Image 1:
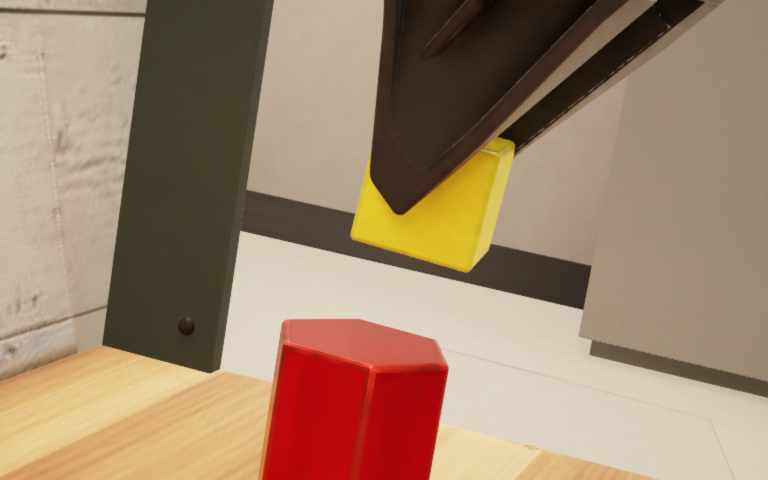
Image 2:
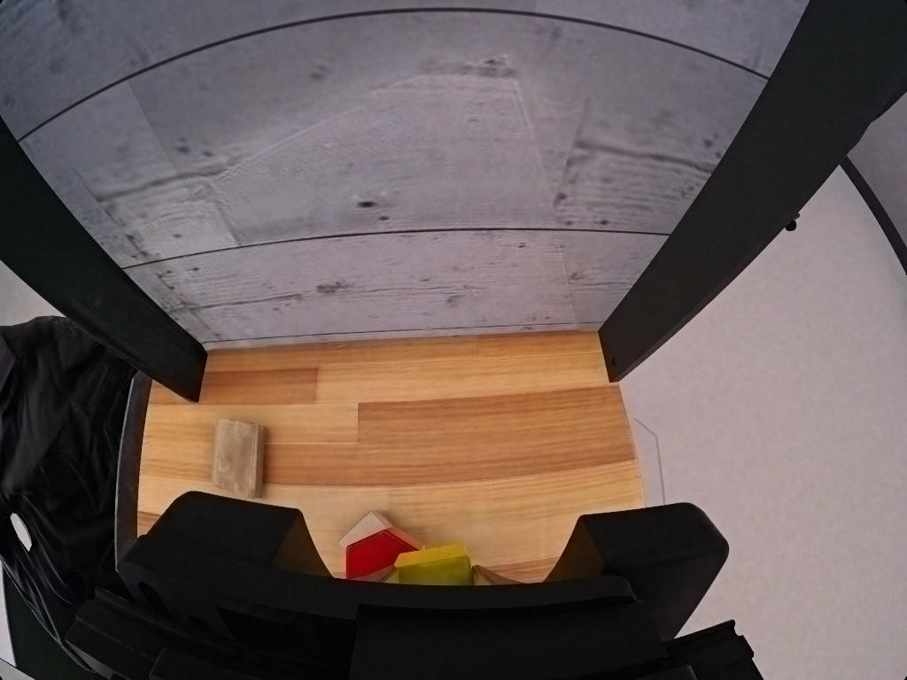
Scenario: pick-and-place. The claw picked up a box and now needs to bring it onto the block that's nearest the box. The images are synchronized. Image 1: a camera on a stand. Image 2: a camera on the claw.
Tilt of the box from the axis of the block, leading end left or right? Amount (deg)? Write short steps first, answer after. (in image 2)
Leading end at [437, 579]
10 mm back along its center line: [437, 585]
If it were straight, that would be at [437, 583]
The difference has a component of 0.0 px right
At about 2.47 px/mm, that's 0.0 / 2.47 = 0.0 mm
Its tail end leans asin(0.0 / 10) = 0° that way
Answer: 0 deg
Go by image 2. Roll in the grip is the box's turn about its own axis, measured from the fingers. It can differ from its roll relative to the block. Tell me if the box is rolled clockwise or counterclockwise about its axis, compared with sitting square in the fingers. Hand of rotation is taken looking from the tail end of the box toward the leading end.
counterclockwise
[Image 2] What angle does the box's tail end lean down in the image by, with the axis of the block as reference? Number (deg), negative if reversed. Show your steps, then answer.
Leading end at [437, 579]
10 mm back along its center line: [437, 585]
If it were straight, that would be at [437, 583]
The difference has a component of 2.0 px down in the image
At about 2.26 px/mm, that's 2.0 / 2.26 = 0.9 mm
Its tail end leans asin(0.9 / 10) = 5° that way, so its leading end points up in the image
Answer: 5
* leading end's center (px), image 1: [420, 246]
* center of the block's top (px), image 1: [363, 340]
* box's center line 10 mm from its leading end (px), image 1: [430, 207]
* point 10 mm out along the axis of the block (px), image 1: [370, 298]
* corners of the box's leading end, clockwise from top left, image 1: [348, 239], [375, 221], [488, 253], [469, 274]
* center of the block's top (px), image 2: [383, 570]
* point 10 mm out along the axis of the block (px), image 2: [380, 574]
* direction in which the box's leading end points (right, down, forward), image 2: [-0.04, 0.34, 0.94]
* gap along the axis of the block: 19.0 mm
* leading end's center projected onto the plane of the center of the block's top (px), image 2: [437, 572]
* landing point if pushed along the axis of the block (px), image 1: [407, 322]
